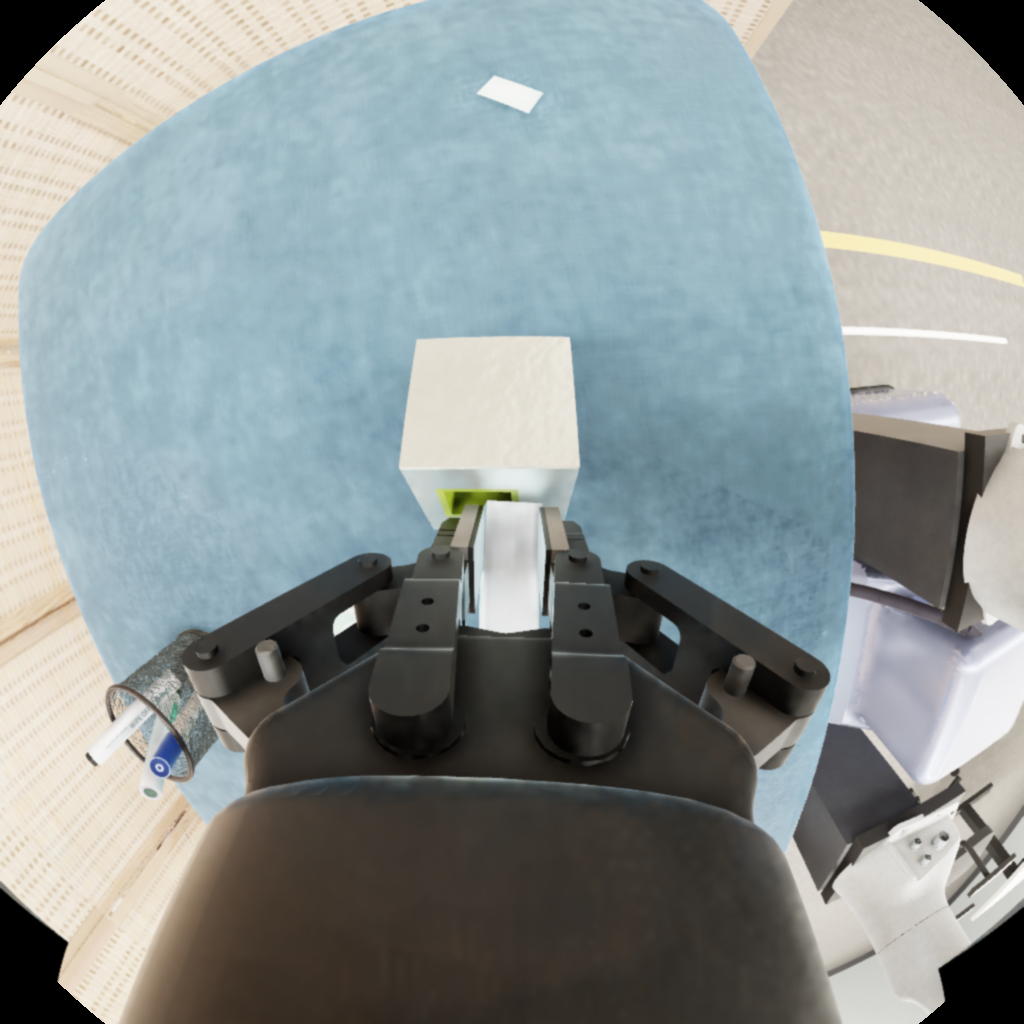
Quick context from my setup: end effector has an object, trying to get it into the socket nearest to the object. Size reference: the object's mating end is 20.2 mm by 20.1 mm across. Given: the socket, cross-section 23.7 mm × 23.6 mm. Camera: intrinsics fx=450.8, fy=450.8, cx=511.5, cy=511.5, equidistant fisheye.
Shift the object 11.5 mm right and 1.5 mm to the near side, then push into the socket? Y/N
No. That move goes the wrong way. Turn the object 9° counterclockwise, as seen from its back end. Move the object 11.5 mm left and 1.5 mm to the near side. Then slide it straight in.
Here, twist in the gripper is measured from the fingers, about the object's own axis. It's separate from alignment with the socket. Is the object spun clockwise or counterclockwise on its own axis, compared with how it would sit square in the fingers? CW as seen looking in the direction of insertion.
Clockwise
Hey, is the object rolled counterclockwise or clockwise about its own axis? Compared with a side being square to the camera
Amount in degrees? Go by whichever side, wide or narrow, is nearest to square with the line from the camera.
Clockwise, 8°
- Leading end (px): (510, 507)
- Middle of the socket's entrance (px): (479, 503)
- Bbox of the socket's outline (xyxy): [442, 491, 512, 514]
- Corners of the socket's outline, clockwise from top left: (442, 491), (511, 491), (512, 514), (452, 514)
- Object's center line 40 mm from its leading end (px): (510, 616)
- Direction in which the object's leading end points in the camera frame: [0.00, -0.94, 0.35]
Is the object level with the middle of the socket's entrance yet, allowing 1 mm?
Yes
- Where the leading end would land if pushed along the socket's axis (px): (510, 505)
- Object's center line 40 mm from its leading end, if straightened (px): (510, 616)
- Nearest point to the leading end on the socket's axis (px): (479, 505)
